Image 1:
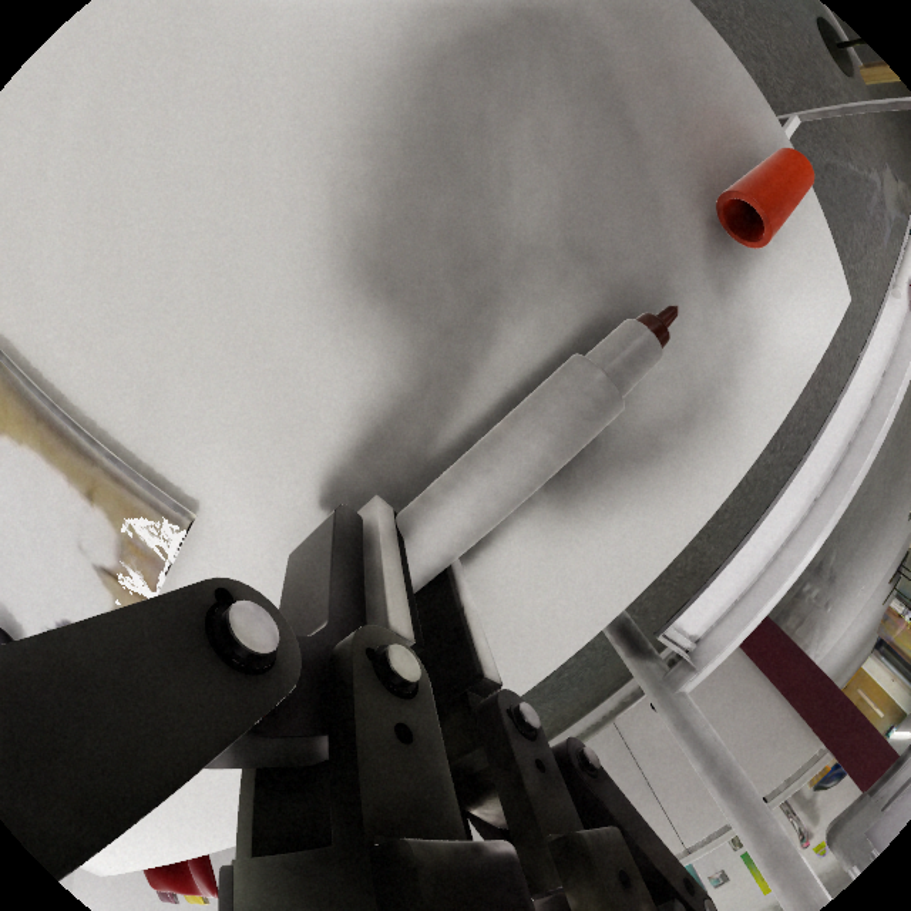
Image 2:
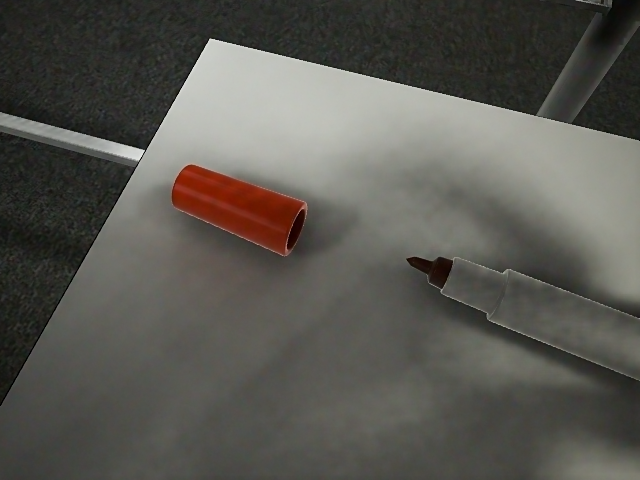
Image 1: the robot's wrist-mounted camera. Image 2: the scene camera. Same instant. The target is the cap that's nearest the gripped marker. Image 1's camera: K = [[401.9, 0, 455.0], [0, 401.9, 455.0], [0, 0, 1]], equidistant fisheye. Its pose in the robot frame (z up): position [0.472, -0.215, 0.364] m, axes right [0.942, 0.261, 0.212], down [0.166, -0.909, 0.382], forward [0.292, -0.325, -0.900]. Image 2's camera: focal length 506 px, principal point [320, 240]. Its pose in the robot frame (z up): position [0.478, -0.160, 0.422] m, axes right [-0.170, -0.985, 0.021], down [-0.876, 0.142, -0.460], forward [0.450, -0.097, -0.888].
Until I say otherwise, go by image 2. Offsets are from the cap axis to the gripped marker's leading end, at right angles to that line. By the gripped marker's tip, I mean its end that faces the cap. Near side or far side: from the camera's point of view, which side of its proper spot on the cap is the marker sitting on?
Far side
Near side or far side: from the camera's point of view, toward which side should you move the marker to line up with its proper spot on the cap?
Near side
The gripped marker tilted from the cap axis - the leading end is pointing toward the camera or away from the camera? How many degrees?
0.2 degrees away
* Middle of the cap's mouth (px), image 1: [742, 220]
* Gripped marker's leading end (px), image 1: [678, 305]
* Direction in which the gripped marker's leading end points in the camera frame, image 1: [0.73, -0.67, -0.12]
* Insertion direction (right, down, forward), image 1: [0.73, -0.67, -0.12]
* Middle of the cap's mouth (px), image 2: [296, 229]
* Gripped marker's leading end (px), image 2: [405, 258]
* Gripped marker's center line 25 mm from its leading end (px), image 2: [493, 292]
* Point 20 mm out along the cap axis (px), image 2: [362, 255]
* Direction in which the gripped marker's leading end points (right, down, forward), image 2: [-0.92, -0.36, 0.16]
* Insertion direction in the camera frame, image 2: [-0.92, -0.36, 0.16]
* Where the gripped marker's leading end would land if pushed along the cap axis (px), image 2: [302, 219]
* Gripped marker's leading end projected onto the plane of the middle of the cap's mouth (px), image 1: [746, 236]
